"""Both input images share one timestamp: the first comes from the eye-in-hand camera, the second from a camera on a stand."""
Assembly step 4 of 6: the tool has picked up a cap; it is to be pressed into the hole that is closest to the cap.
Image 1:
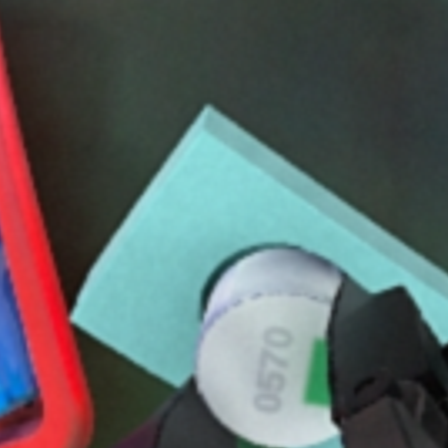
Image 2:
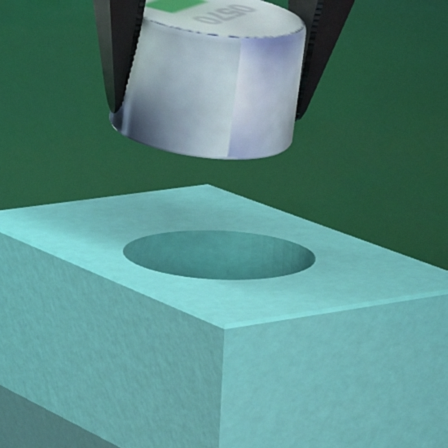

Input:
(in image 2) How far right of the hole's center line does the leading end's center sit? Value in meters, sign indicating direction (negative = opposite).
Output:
-0.0043

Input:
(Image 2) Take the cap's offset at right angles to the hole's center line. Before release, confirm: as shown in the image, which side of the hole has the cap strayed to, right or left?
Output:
Left

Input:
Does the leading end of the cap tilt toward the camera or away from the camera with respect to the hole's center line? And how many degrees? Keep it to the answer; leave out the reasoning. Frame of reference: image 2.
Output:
4 deg away

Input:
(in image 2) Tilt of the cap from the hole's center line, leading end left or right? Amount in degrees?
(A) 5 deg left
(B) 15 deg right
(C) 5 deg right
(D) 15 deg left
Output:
A

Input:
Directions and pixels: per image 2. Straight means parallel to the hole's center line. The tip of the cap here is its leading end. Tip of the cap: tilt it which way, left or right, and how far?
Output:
5° to the right

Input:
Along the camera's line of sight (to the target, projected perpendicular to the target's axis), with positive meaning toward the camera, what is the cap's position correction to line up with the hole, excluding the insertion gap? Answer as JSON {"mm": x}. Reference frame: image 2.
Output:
{"mm": -8.4}
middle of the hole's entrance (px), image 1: [273, 312]
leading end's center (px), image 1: [287, 323]
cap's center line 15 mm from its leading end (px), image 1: [283, 357]
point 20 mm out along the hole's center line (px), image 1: [278, 354]
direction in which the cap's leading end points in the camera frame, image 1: [-0.05, -0.18, 0.98]
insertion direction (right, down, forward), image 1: [-0.16, -0.22, 0.96]
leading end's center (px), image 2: [200, 131]
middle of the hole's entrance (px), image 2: [219, 254]
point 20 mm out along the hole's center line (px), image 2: [224, 145]
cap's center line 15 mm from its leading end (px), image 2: [211, 48]
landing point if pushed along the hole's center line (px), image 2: [194, 265]
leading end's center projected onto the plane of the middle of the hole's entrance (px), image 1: [279, 276]
